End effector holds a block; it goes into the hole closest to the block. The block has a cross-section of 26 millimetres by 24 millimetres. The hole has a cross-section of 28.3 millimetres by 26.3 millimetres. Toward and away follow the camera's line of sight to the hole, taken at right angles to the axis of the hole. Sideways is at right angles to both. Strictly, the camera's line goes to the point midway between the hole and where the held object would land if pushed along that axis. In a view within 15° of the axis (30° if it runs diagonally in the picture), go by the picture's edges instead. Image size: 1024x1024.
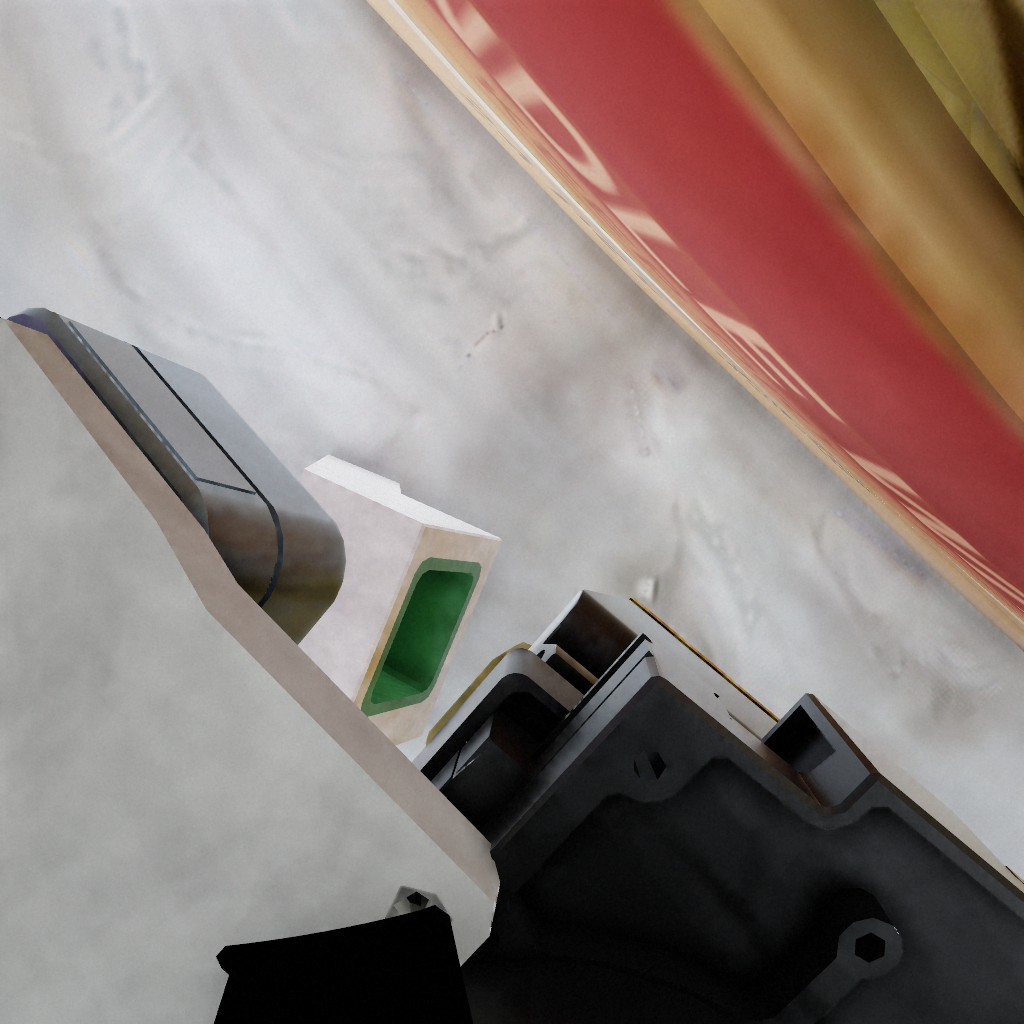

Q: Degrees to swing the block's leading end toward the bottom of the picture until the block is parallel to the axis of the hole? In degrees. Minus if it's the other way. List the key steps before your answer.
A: Leading end at x=473, y=687
10 mm back along its center line: x=508, y=720
If it were straight, that would be at x=514, y=709
The difference has a component of 13.6 px toward the bottom of the picture
At about 4.99 px/mm, that's 13.6 / 4.99 = 2.7 mm
Its tail end leans asin(2.7 / 10) = 16° that way, so its leading end points toward the top of the picture
Answer: 16
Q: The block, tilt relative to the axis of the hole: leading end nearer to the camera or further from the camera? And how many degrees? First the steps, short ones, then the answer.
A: If it were straight, the block would be seen about 72° from end-on
It's seen about 86° from end-on
Its tail end leans 86 - 72 = 14° further from the camera, so its leading end points nearer to the camera
Answer: nearer, 14°
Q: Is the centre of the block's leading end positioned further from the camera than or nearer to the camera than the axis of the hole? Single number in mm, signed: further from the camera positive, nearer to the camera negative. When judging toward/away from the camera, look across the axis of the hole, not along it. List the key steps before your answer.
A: Leading end at x=473, y=687, hole at x=425, y=635
Gap along the axis ≈ 11.2 mm
Pushed straight in, it lands at x=429, y=663
Its miss has a component of 16.7 px further from the camera
Scale that way ≈ 1.81 px/mm
Offset = 16.7 / 1.81 = 9.2 mm
Answer: 9.2
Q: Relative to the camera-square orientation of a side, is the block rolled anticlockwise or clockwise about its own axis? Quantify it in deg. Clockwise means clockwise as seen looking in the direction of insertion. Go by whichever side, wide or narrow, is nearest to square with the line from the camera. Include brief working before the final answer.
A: Across its leading end, its midline runs from x=435, y=729 to x=511, y=644
Square to the camera, that would run from x=431, y=731 to x=513, y=643
So it's rolled about 19° anticlockwise
Answer: anticlockwise, 19°
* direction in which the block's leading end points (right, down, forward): [-0.73, -0.66, 0.19]
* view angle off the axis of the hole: 67°
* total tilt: 21°
